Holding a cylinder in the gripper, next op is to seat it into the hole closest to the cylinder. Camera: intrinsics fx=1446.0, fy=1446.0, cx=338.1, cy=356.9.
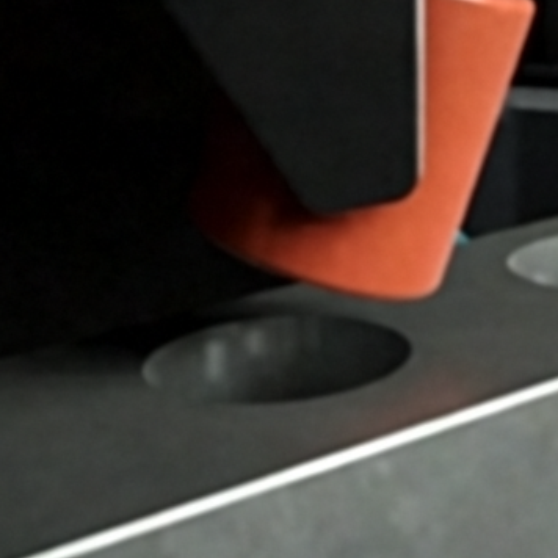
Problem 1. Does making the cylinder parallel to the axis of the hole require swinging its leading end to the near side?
Yes
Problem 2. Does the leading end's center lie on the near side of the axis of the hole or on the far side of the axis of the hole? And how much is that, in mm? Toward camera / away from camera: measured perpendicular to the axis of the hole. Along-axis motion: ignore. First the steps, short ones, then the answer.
Leading end at (312, 247), hole at (277, 356)
Gap along the axis ≈ 11.2 mm
Pushed straight in, it lands at (319, 345)
Its miss has a component of 7.7 px to the far side
Scale that way ≈ 2.82 px/mm
Offset = 7.7 / 2.82 = 2.7 mm
So: 2.7 mm to the far side
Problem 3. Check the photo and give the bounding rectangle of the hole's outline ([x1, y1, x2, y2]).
[144, 315, 412, 404]
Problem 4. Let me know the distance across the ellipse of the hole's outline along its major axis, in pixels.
269
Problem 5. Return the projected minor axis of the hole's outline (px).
86
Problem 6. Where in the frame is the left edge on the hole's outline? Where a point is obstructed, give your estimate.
(141, 367)
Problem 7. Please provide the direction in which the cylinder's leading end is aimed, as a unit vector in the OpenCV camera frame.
[-0.31, 0.89, 0.34]
